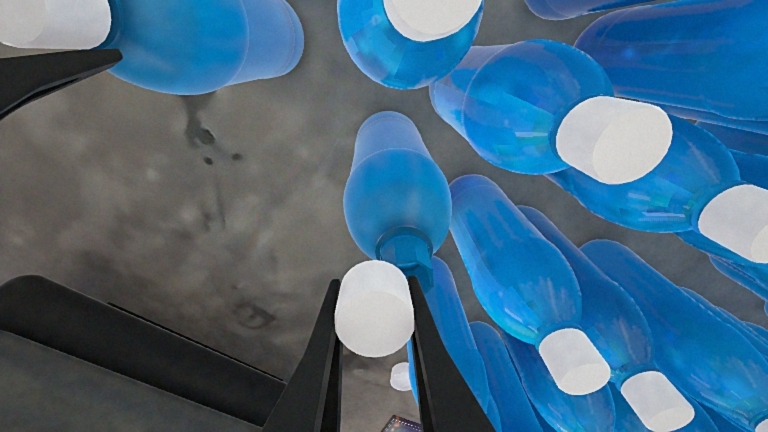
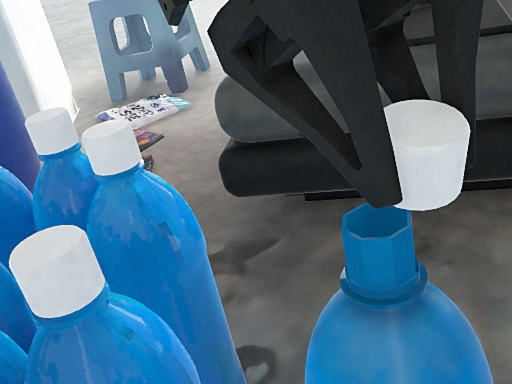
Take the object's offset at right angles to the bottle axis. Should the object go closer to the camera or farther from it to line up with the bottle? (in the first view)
Farther

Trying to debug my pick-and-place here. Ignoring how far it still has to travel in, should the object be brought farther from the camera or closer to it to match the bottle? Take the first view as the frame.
Farther

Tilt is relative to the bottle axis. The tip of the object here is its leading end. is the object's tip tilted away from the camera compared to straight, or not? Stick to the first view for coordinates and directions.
yes

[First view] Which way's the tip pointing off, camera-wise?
Away from the camera.

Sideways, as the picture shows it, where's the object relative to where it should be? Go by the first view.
Too far left

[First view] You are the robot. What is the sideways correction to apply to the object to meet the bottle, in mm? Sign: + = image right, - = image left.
+15.9 mm

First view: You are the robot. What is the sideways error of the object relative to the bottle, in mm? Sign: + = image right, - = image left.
-15.9 mm
